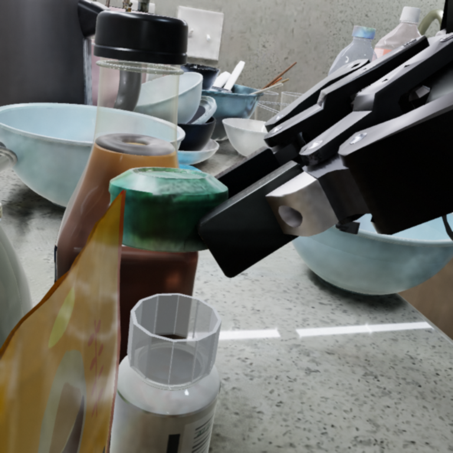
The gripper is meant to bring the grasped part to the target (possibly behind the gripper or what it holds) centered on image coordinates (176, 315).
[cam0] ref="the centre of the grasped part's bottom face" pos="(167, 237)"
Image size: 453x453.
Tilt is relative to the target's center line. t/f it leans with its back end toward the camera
false
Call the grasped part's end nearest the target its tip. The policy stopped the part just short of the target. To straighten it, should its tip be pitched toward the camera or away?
Its tip should be pitched away from the camera.
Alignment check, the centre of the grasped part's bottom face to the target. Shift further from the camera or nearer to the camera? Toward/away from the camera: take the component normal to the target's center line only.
nearer
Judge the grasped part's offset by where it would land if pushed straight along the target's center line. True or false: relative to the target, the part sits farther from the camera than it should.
True
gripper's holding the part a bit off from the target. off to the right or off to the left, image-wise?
to the left
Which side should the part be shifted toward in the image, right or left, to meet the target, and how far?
Right, 6.7 mm
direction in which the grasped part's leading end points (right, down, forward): [-0.07, 0.97, 0.24]
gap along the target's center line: 30.1 mm
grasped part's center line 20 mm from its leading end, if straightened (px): (173, 183)
